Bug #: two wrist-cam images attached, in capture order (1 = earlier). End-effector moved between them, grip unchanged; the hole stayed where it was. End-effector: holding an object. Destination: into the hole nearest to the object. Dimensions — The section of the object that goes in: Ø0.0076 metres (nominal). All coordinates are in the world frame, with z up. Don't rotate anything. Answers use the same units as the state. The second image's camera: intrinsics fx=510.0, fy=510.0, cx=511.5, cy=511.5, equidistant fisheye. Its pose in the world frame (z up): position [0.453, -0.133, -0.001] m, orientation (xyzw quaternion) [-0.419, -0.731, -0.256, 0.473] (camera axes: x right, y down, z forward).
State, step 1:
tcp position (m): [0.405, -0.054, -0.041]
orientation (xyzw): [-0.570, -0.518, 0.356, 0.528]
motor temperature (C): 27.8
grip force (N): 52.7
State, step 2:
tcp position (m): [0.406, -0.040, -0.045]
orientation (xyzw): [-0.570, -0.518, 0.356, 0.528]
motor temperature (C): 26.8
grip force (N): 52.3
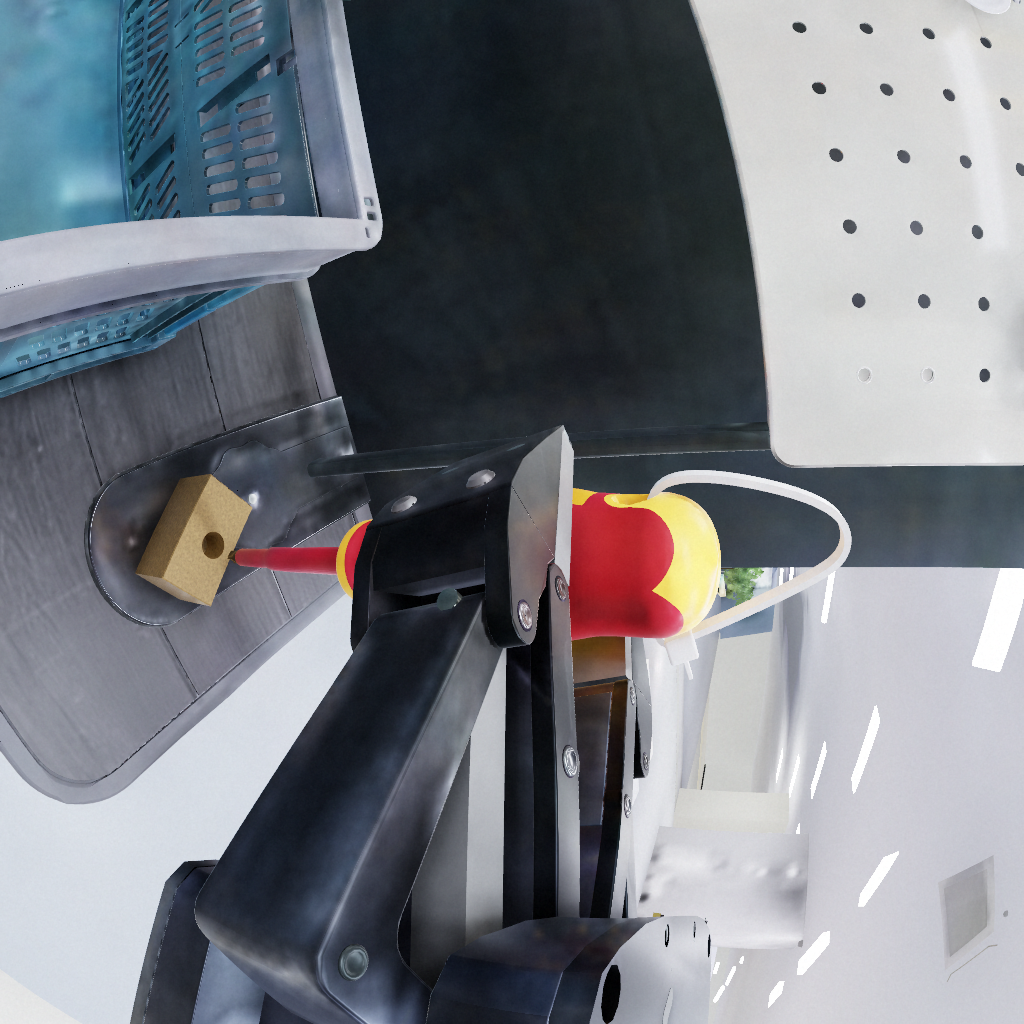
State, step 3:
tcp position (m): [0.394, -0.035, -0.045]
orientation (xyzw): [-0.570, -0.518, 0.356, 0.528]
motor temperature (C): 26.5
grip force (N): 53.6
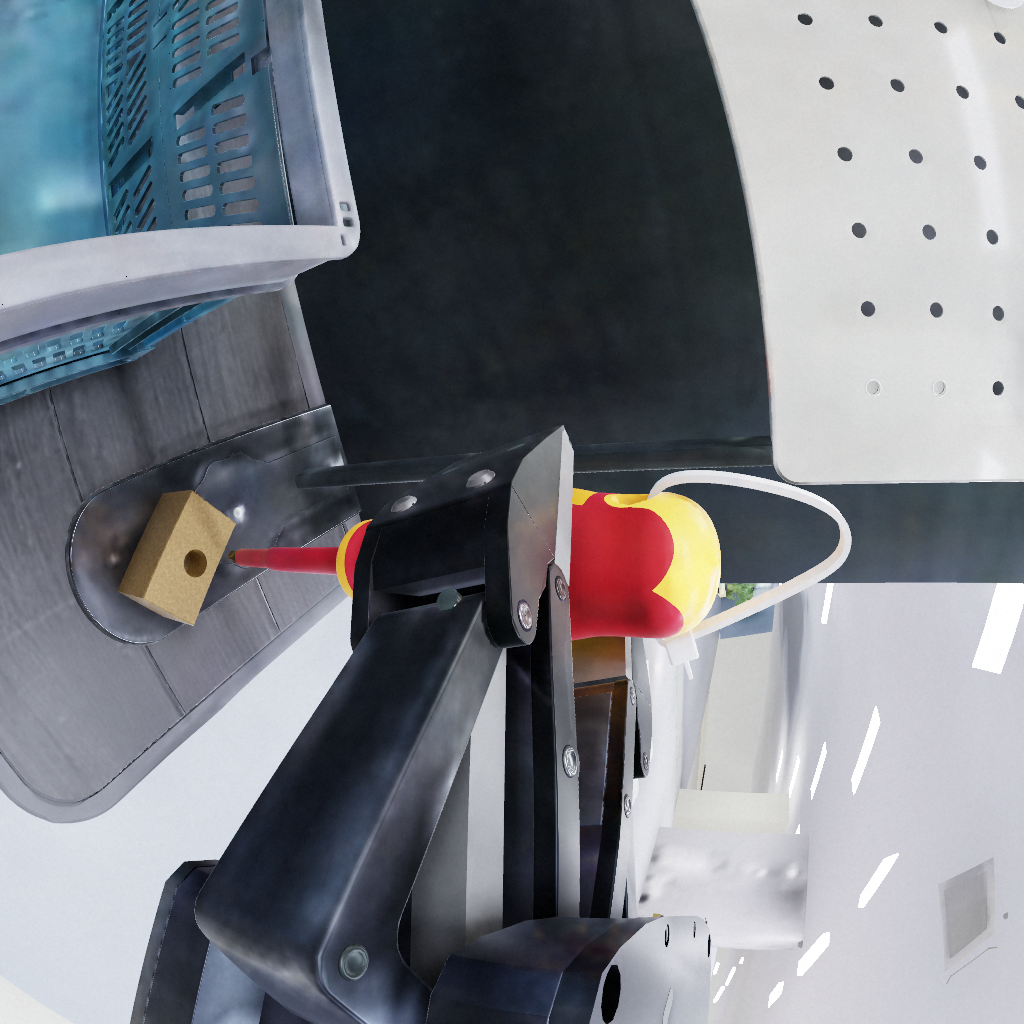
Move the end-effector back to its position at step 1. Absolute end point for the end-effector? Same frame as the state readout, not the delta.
[0.405, -0.054, -0.041]

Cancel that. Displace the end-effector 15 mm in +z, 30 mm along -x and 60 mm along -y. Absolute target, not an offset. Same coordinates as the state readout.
[0.364, -0.095, -0.030]
